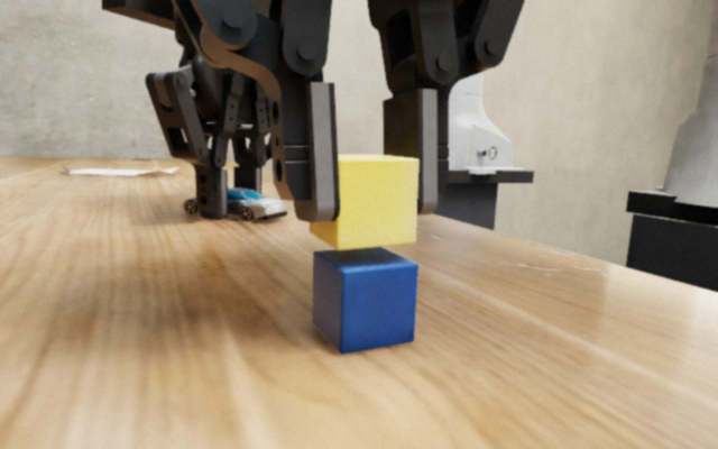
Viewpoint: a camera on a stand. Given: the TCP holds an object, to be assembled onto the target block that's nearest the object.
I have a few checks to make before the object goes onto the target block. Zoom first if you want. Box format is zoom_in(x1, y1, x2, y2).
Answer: zoom_in(260, 130, 460, 330)
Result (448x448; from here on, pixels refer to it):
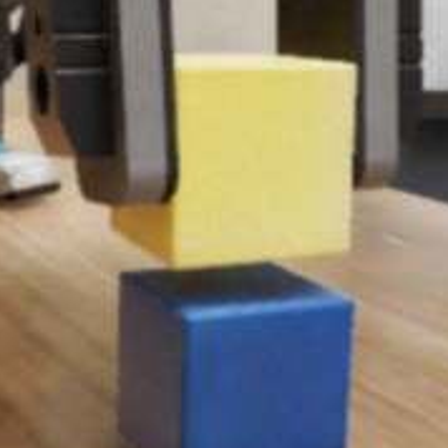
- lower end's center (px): (224, 242)
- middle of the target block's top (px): (233, 284)
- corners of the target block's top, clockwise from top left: (116, 270), (270, 259), (359, 300), (185, 316)
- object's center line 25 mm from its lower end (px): (227, 64)
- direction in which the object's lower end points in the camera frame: [-0.02, 0.98, 0.20]
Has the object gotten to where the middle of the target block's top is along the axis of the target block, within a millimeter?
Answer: no
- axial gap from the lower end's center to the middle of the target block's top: 5.6 mm
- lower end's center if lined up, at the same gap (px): (234, 245)
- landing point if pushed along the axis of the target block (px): (223, 280)
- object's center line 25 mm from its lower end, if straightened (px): (231, 64)
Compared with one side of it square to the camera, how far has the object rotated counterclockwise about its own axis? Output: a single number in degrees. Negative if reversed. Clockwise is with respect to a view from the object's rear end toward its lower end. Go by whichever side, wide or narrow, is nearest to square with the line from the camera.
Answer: 24
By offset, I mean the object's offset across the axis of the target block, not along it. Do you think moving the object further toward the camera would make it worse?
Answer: No
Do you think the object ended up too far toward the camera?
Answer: No
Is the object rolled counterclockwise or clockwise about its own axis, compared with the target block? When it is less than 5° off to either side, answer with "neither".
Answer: neither
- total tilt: 2°
